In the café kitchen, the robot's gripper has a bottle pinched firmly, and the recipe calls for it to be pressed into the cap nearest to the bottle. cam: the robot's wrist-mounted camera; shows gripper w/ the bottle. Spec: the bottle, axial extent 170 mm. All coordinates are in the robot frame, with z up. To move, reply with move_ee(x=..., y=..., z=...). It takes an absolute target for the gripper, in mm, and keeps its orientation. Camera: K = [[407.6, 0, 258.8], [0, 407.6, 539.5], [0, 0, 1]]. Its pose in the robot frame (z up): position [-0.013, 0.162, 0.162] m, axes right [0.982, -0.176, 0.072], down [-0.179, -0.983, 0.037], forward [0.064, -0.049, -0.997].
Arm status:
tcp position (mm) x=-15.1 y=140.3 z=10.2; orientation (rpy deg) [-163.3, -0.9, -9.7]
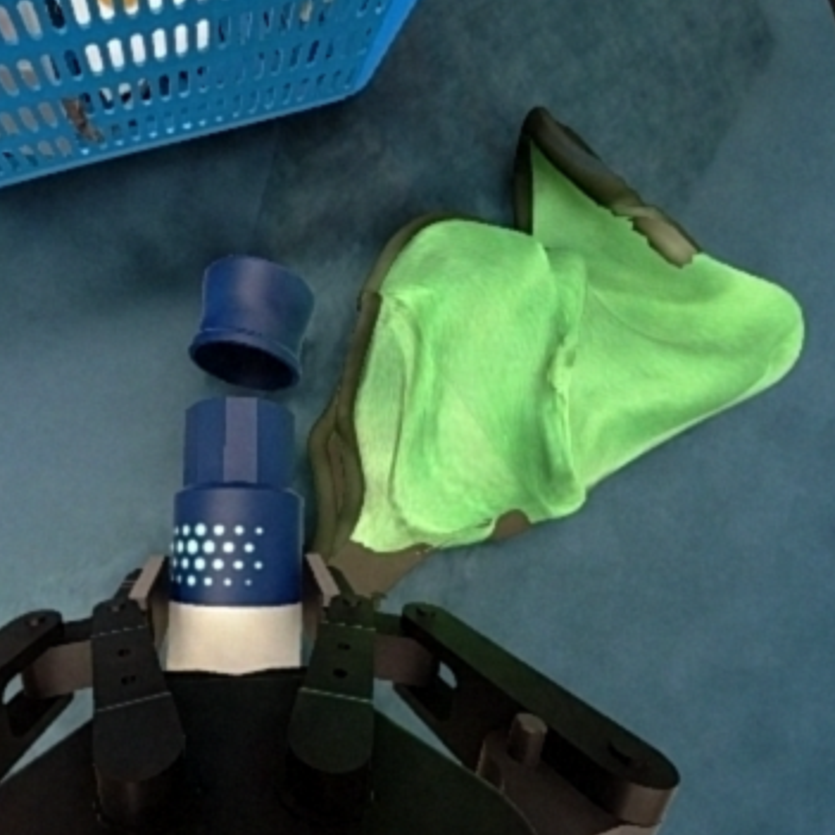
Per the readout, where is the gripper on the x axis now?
-15.1 mm
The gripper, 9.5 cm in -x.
move_ee(x=-110.1, y=140.3, z=10.2)
